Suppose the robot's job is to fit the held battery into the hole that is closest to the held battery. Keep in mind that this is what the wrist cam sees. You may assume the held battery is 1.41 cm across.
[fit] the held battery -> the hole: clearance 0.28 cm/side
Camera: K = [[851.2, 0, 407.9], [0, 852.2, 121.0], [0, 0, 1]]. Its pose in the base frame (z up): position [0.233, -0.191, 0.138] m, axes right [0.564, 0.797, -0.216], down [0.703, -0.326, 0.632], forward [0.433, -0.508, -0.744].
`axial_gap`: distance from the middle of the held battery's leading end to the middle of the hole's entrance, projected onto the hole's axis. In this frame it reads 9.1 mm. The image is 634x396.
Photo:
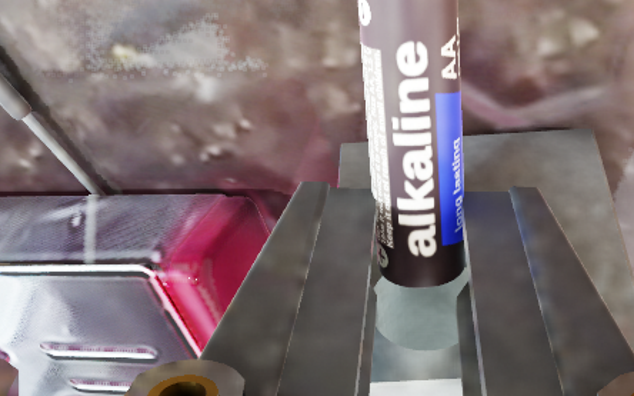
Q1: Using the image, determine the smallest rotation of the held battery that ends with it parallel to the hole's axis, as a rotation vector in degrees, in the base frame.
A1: [9, 15, -3]

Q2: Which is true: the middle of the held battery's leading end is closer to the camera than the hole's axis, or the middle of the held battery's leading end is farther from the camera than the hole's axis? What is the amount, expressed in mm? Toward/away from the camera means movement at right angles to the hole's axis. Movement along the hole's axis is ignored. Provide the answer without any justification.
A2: closer, 1.6 mm

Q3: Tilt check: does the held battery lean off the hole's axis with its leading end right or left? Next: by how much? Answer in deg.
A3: left, 2°

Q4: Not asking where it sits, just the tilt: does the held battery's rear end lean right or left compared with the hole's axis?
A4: right

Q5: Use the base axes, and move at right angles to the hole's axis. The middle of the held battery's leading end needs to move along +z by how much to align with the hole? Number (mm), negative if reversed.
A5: -1.6

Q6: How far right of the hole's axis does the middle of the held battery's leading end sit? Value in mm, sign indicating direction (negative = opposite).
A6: -0.4

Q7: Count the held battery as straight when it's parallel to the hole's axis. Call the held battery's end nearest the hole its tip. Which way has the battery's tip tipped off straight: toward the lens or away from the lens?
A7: Toward the lens, by 18°.

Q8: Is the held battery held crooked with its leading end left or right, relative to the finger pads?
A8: right

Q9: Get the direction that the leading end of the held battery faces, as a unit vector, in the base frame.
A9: [0.84, -0.44, 0.31]
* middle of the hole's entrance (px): (427, 301)
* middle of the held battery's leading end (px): (422, 273)
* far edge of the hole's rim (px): (423, 257)
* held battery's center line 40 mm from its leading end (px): (409, 30)
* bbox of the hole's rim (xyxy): [369, 257, 485, 350]
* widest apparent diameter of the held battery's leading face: 84 px
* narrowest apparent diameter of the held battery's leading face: 44 px
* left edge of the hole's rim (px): (369, 306)
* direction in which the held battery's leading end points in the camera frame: [0.05, 0.93, 0.36]
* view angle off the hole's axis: 39°
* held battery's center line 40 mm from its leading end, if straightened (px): (403, 71)
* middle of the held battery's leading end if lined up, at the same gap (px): (424, 265)
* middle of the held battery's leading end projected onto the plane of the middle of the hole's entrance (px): (426, 309)
